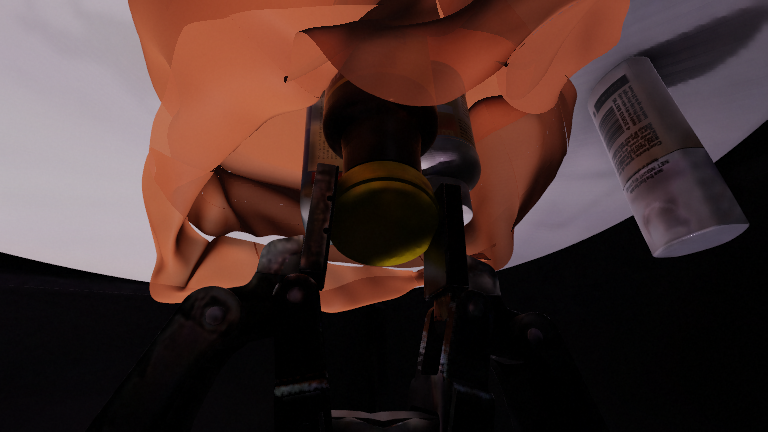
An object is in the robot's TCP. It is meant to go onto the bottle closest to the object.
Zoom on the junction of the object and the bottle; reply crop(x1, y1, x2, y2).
crop(300, 140, 450, 290)
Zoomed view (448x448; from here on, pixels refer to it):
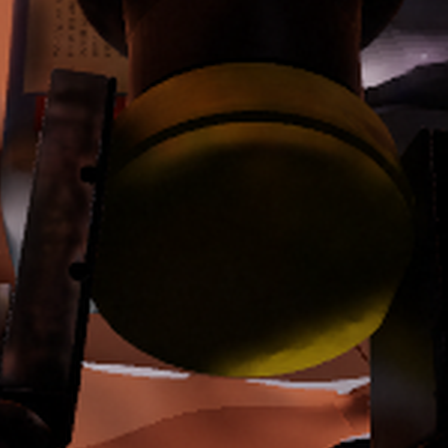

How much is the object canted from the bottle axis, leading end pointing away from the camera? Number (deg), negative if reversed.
21

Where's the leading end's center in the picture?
(245, 196)

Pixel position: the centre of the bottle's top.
(246, 129)

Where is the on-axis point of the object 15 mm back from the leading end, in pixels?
(250, 280)

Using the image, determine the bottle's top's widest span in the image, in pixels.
240 px

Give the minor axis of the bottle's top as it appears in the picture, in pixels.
131 px

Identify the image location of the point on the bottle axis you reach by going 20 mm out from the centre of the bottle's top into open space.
(250, 267)

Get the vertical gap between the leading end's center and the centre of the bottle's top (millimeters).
9.9 mm

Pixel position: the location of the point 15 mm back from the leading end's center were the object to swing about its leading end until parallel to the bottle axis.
(248, 306)

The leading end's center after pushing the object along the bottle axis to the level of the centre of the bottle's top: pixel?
(243, 130)
